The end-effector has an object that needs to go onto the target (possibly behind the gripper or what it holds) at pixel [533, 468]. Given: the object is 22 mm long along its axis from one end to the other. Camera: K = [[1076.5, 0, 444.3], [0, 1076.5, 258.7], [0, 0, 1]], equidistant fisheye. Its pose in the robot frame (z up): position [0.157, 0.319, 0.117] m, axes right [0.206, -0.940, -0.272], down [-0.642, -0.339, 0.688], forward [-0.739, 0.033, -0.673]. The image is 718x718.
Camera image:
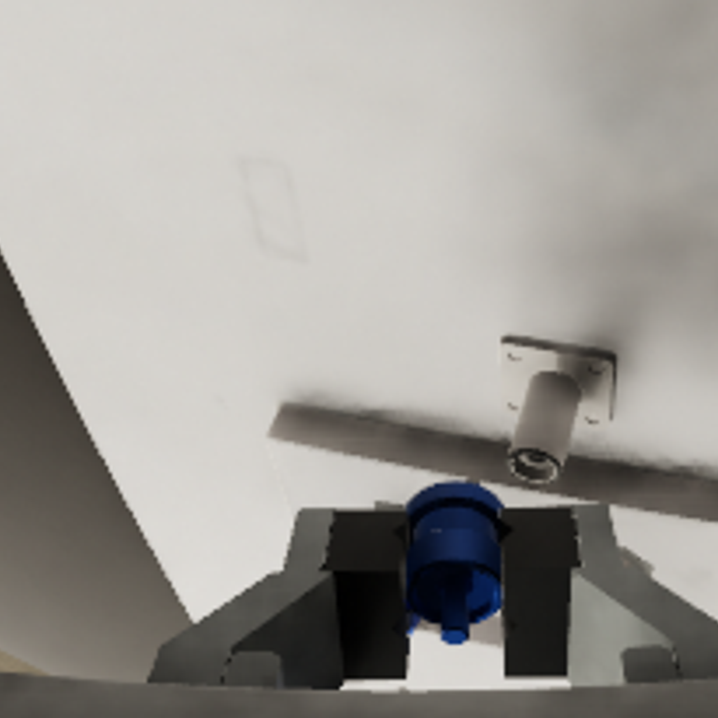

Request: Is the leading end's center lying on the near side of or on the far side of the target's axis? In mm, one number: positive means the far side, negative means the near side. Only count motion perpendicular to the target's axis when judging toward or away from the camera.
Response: 1
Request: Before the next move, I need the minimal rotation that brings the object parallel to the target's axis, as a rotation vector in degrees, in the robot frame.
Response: [-11, -18, 0]
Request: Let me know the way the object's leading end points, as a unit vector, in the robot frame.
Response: [-0.31, 0.19, -0.93]
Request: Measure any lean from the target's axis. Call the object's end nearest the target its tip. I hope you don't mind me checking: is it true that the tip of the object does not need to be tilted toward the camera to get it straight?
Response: No
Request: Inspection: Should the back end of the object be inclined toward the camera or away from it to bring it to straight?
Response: The back end should be inclined 17° away from the camera.
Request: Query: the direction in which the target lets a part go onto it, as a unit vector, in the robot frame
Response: [0.00, 0.00, -1.00]
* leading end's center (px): [455, 516]
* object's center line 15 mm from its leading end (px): [454, 596]
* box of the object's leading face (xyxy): [403, 478, 506, 552]
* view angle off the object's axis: 44°
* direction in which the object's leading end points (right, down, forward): [0.01, -0.51, 0.86]
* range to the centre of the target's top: 15.6 cm
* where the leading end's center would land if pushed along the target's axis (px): [474, 456]
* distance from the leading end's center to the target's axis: 9 mm
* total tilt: 21°
